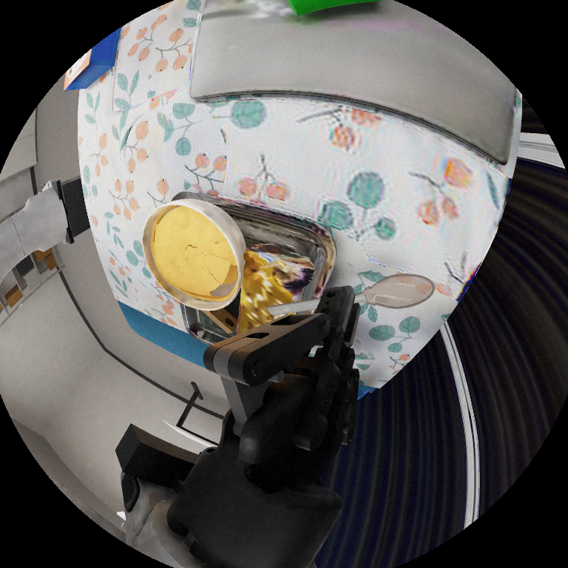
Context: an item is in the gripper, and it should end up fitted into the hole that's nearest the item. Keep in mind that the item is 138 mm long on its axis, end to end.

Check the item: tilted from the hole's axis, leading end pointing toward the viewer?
Yes

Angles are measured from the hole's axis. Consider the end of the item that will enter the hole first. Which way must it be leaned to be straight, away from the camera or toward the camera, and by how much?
Away from the camera, 15.8°

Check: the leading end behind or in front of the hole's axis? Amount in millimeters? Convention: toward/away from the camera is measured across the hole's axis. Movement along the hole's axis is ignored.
0.3 mm behind
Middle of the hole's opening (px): [229, 322]
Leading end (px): [269, 311]
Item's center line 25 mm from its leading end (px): [292, 308]
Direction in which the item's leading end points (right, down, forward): [-0.80, 0.17, 0.57]
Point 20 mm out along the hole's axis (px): [235, 320]

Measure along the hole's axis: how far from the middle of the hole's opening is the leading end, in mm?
Hard to tell at this size: roughly 81 to 110 mm. A closer look would help.
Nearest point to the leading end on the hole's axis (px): [268, 308]
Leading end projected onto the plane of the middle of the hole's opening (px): [230, 323]
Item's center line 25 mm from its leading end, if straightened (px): [285, 305]
